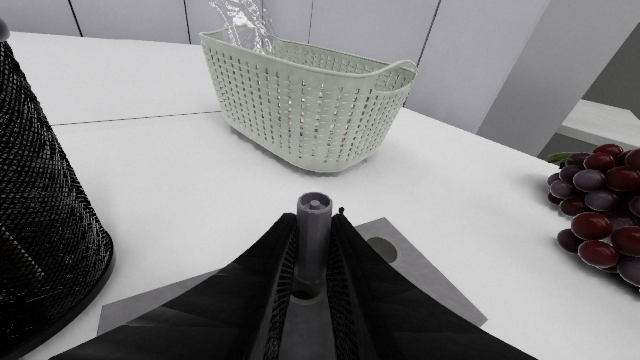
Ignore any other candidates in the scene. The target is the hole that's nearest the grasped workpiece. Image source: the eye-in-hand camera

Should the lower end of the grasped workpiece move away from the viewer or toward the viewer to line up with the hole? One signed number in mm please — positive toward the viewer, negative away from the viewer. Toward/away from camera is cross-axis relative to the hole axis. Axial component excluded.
3.5
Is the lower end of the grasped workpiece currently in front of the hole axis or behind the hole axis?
behind
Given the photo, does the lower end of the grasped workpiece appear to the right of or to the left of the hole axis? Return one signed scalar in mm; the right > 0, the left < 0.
1.6
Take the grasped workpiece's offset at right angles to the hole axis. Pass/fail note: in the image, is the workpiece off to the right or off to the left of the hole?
Off to the right
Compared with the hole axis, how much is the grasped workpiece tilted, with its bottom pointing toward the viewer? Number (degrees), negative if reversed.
3
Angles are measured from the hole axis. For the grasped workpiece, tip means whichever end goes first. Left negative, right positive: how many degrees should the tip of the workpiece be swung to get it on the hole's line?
-5°
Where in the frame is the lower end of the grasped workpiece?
(310, 270)
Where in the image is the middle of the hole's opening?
(304, 280)
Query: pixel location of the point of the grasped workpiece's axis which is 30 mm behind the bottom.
(314, 215)
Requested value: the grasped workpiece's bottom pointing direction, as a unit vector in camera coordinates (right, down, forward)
[-0.06, 0.86, 0.50]
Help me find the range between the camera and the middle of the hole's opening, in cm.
10.6 cm
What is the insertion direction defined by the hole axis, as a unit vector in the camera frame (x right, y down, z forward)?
[-0.15, 0.82, 0.55]
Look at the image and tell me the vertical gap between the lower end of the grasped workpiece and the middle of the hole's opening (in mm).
2.2 mm
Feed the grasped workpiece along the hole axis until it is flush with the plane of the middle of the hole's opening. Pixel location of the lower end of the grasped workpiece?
(309, 273)
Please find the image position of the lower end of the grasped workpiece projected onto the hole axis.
(305, 277)
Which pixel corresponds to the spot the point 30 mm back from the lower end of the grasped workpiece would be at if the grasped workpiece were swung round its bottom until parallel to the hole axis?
(321, 219)
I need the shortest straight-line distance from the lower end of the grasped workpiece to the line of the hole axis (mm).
3.8 mm
